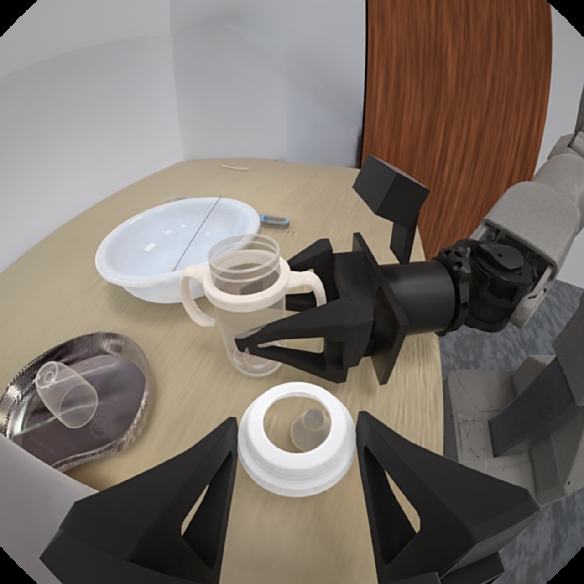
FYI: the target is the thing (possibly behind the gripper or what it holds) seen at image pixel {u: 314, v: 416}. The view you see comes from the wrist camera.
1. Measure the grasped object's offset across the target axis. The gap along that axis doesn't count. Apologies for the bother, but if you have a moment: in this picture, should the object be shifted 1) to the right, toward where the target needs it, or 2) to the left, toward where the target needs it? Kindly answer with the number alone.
1
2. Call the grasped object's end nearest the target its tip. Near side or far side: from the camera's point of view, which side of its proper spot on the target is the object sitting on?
Near side
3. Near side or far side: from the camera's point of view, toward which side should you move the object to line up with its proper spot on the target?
Far side
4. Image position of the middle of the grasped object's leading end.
[296, 441]
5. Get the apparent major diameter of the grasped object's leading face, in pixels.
117 px
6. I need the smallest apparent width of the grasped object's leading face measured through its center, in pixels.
105 px
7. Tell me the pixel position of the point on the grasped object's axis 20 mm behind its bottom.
[297, 424]
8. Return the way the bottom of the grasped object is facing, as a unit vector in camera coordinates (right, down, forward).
[0.00, 0.77, 0.64]
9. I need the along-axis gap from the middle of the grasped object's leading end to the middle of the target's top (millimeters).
16 mm
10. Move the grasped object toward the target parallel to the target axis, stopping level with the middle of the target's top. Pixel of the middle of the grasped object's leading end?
[296, 450]
